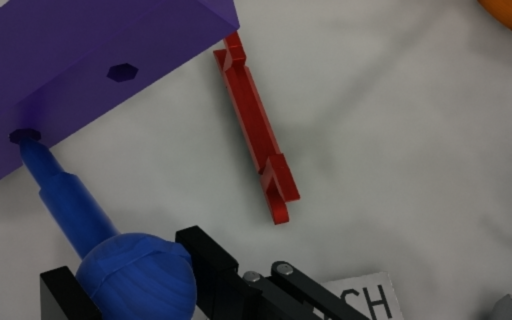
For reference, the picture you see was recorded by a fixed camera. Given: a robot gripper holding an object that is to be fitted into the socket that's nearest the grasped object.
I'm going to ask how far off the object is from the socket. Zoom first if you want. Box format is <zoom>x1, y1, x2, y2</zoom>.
<zoom>0, 110, 130, 240</zoom>
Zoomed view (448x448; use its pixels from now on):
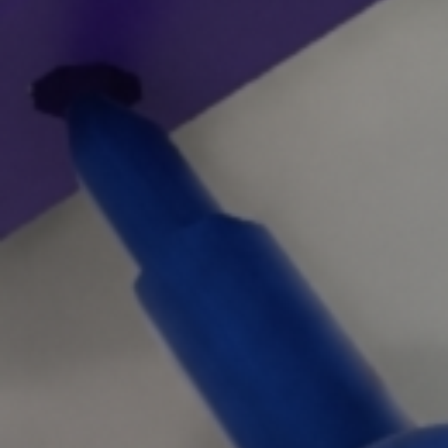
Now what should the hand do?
Swing the object's back end 19 degrees to the left and 23 degrees further from the camera, pivoting on its leading end. Move the object 1.5 mm nearer to the camera. Then push it straight in.
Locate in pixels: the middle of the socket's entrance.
(86, 92)
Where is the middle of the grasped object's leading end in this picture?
(85, 108)
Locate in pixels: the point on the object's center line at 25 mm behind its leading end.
(188, 252)
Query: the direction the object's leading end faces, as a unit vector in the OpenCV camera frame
[-0.57, -0.55, 0.61]
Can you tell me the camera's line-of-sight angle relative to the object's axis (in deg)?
40
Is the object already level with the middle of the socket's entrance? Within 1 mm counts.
Yes
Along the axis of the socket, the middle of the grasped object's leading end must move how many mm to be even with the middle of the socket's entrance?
0.9 mm
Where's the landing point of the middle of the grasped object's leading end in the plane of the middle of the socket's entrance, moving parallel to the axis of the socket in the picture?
(85, 100)
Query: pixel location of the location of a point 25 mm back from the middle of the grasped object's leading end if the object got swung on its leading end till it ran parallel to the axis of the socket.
(104, 335)
